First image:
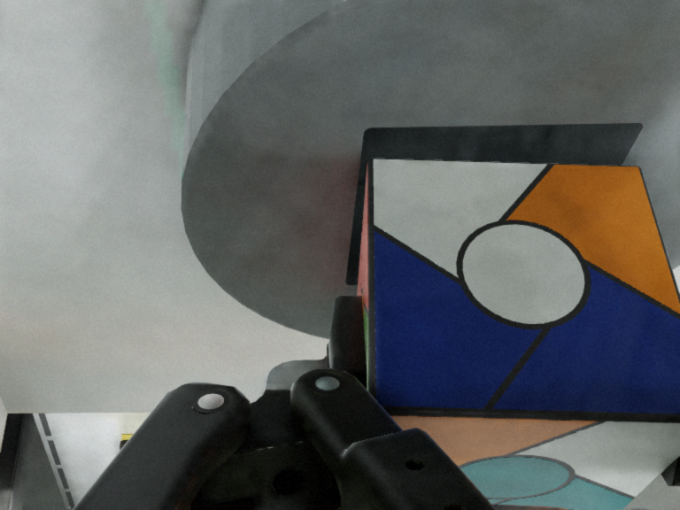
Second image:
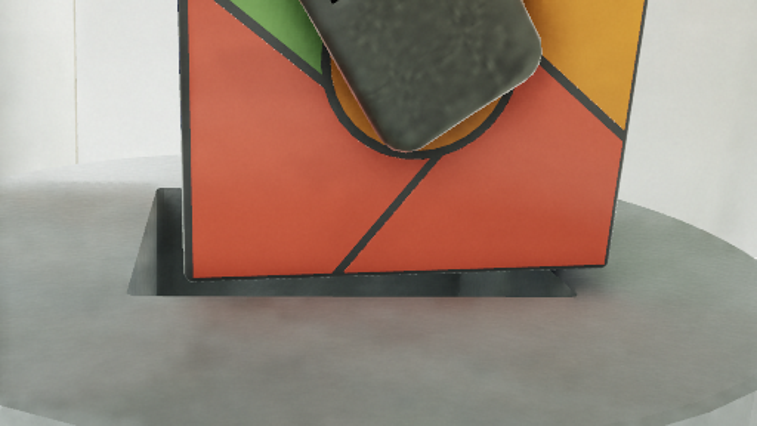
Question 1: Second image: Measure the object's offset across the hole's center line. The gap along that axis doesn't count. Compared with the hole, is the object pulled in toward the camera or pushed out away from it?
Pushed out
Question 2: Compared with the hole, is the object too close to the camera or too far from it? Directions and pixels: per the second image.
Too far
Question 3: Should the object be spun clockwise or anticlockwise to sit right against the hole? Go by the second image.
clockwise
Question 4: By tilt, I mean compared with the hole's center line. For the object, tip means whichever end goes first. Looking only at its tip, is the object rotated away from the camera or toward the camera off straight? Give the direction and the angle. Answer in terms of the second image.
Away from the camera, 6°
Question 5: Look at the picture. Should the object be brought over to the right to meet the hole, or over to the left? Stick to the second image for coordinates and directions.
left
